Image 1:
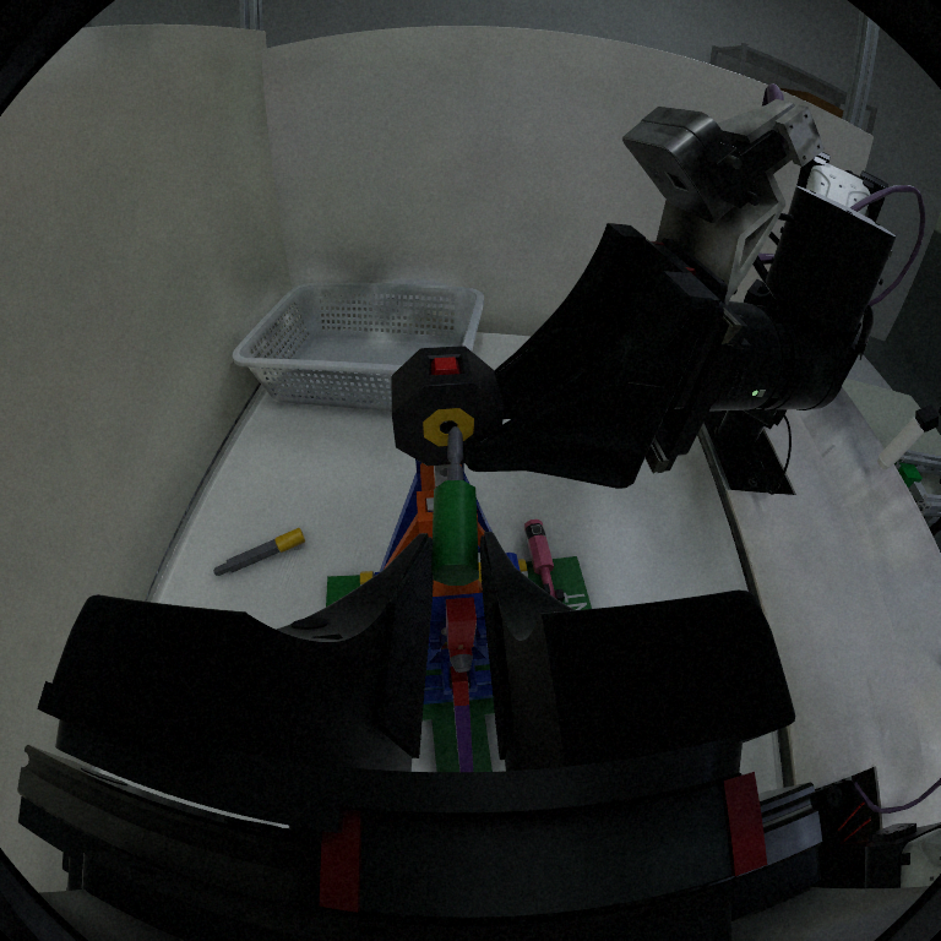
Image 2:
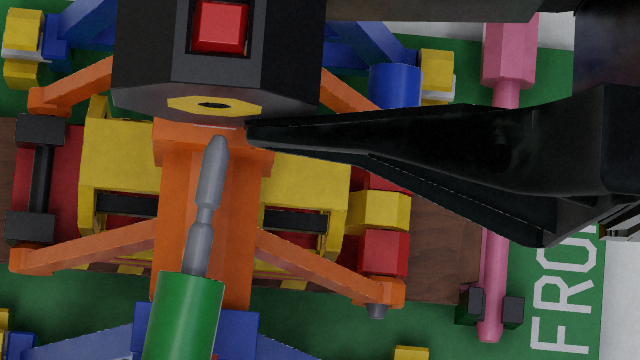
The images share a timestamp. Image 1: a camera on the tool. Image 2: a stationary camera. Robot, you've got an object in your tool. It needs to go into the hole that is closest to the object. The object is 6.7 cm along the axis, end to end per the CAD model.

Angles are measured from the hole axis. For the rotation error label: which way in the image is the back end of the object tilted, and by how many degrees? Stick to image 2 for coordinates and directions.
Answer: Left, 7°
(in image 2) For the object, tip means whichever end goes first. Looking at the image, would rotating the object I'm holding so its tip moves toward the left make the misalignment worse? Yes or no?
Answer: No
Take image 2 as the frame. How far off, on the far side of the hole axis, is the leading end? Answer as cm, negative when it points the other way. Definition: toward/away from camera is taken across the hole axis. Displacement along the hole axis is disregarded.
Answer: -0.7
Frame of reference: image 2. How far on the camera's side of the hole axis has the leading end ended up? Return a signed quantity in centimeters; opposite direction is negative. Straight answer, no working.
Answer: 0.7
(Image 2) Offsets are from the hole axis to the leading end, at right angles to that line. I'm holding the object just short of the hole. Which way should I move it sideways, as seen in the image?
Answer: Left.
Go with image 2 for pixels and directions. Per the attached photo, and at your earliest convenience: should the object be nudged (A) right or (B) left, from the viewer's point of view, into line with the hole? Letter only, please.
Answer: B
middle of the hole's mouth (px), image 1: (448, 427)
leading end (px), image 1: (455, 428)
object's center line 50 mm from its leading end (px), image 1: (455, 531)
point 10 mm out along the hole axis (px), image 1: (451, 443)
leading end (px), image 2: (220, 135)
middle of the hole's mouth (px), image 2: (214, 106)
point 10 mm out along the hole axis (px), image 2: (211, 147)
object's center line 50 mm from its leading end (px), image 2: (178, 349)
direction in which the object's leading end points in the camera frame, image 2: [0.18, -0.97, 0.14]
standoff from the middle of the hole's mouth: 0.8 cm
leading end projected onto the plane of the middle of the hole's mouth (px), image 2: (222, 100)
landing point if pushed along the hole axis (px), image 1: (453, 415)
